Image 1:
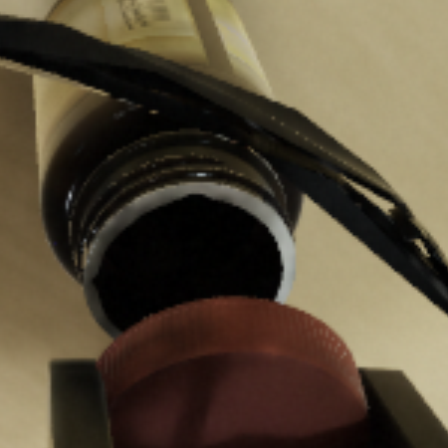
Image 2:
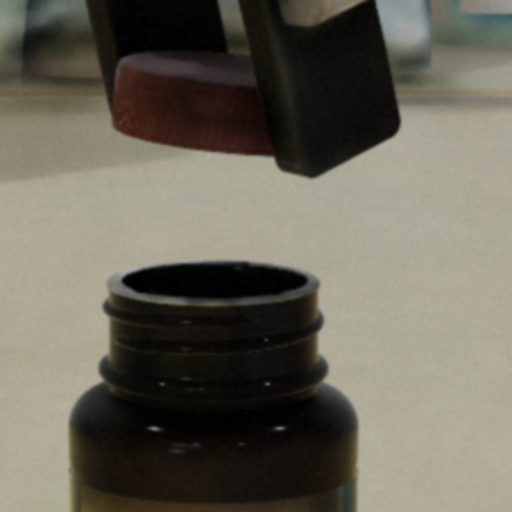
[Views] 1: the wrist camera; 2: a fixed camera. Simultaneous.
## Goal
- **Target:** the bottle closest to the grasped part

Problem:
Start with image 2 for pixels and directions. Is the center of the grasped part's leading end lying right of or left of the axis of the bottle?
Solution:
right
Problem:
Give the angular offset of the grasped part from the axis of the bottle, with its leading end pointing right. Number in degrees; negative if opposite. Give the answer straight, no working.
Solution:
-4.9
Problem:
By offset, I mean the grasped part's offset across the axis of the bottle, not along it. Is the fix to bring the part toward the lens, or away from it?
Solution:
Toward the lens, 5.6 mm.
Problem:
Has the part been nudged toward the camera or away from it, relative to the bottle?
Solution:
Away from it
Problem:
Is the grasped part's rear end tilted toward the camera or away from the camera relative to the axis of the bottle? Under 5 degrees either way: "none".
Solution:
none
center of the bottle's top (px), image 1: (189, 277)
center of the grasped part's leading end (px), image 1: (219, 399)
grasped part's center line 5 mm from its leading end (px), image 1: (223, 423)
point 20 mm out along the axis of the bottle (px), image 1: (207, 354)
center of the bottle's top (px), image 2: (213, 280)
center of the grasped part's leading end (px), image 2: (236, 135)
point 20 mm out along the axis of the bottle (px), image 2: (213, 159)
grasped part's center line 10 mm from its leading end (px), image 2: (241, 75)
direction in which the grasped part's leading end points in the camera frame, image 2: [-0.08, 0.98, 0.16]
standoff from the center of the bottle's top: 23.0 mm
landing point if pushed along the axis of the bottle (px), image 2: (236, 273)
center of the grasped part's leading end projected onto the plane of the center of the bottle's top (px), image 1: (198, 309)
